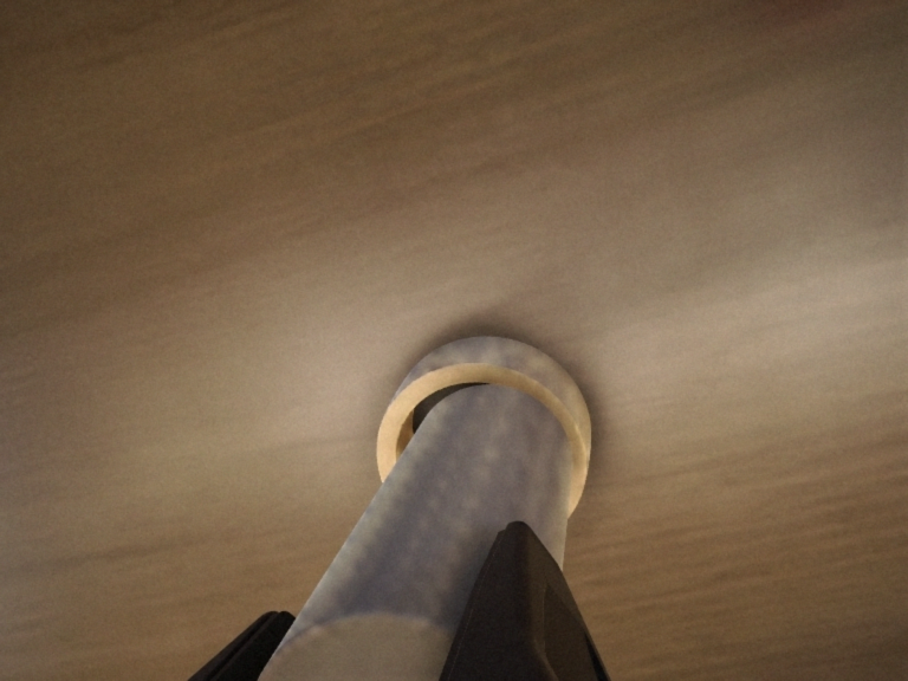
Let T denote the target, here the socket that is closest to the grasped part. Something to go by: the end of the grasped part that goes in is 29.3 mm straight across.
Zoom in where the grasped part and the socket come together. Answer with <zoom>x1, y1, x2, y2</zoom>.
<zoom>310, 131, 860, 681</zoom>
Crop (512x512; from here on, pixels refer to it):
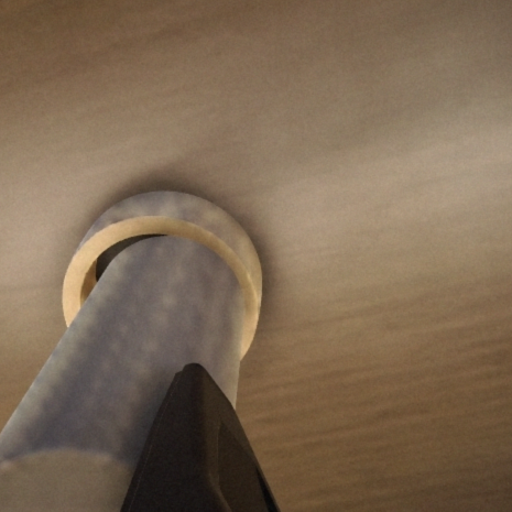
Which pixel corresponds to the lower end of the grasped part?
(170,306)
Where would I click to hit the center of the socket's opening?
(158,308)
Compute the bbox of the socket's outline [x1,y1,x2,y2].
[81, 234, 237, 377]
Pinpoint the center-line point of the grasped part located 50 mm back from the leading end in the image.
(133,417)
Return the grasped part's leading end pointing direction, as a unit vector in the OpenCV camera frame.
[0.14, -0.20, 0.97]
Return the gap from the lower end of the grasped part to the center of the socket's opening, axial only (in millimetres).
5 mm
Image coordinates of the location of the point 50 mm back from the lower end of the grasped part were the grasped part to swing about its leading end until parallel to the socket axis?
(121,461)
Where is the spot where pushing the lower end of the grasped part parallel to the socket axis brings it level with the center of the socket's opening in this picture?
(173,295)
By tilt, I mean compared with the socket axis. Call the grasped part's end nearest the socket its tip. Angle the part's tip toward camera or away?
toward
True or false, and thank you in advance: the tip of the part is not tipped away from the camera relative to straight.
False
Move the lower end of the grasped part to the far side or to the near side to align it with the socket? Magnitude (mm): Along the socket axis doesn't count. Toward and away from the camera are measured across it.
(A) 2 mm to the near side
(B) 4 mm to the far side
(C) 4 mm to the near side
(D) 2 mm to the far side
B
